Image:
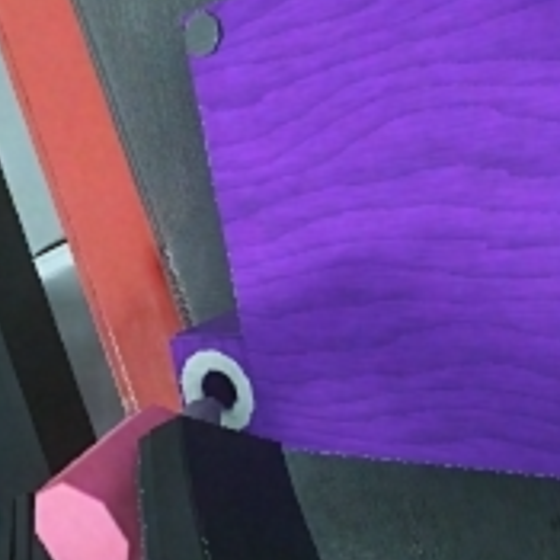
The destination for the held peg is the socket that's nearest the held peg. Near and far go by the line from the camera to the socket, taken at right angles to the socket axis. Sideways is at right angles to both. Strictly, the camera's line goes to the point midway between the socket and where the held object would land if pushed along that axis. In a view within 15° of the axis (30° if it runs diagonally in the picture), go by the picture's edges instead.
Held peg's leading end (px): [214, 406]
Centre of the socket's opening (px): [216, 392]
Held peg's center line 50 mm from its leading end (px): [78, 537]
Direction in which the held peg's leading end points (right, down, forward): [0.56, -0.32, 0.76]
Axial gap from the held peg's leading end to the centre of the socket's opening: 3.5 mm
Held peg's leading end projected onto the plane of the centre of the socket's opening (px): [223, 400]
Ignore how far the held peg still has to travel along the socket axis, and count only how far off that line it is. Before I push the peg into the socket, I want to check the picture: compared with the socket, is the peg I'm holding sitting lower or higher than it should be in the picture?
lower
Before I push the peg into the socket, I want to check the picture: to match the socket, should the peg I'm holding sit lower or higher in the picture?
higher
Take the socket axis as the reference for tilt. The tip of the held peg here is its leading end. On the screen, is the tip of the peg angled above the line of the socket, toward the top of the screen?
Yes
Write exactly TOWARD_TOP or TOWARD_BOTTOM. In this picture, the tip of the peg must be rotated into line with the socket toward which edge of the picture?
TOWARD_BOTTOM
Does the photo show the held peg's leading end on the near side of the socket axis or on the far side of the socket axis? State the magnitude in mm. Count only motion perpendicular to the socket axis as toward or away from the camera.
Near side, 0.6 mm
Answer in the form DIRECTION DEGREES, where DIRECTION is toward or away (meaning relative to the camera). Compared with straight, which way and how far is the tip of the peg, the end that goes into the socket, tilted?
away 6
